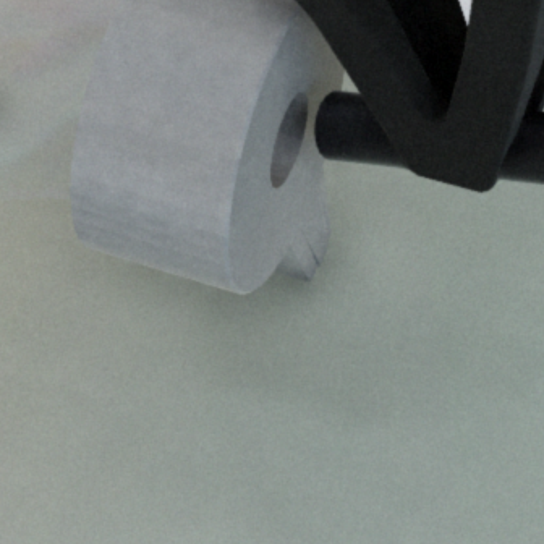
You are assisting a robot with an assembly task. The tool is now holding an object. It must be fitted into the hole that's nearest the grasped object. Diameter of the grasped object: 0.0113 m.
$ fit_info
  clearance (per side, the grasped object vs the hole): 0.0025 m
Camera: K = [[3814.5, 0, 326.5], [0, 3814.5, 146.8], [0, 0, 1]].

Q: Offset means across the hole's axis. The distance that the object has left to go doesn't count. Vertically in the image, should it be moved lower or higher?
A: Lower

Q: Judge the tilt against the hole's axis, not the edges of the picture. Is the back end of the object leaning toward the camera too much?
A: Yes

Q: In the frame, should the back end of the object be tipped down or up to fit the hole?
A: down

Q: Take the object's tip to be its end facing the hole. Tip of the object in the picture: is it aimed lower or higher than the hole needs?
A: lower
